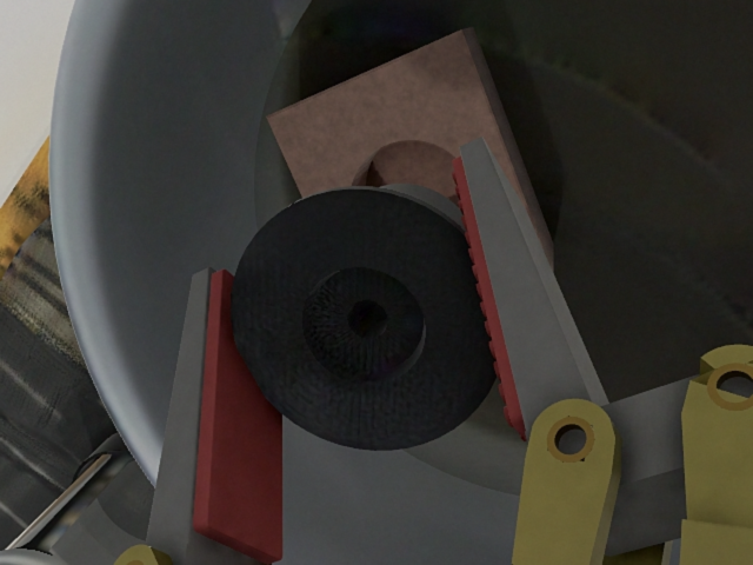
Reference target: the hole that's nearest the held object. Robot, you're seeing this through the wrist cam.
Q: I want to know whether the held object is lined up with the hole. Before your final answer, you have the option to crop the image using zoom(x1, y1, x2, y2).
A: zoom(280, 40, 590, 350)
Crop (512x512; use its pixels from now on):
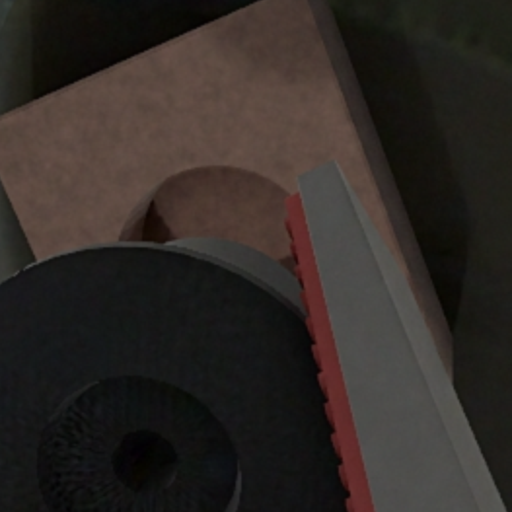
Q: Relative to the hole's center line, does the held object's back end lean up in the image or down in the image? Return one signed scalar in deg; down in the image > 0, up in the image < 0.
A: 0
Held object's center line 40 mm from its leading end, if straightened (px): (144, 460)
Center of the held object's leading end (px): (206, 358)
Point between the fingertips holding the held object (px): (125, 334)
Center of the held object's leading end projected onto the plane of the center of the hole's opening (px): (268, 255)
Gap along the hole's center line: 67.6 mm
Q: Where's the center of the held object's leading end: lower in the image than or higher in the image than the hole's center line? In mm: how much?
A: Higher, 4.1 mm
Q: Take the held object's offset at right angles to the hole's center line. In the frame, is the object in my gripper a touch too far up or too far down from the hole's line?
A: up
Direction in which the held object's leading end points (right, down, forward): [0.21, -0.33, 0.92]
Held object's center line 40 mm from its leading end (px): (146, 460)
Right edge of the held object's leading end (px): (330, 366)
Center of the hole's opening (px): (218, 273)
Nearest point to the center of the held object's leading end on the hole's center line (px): (140, 380)
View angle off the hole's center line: 17°
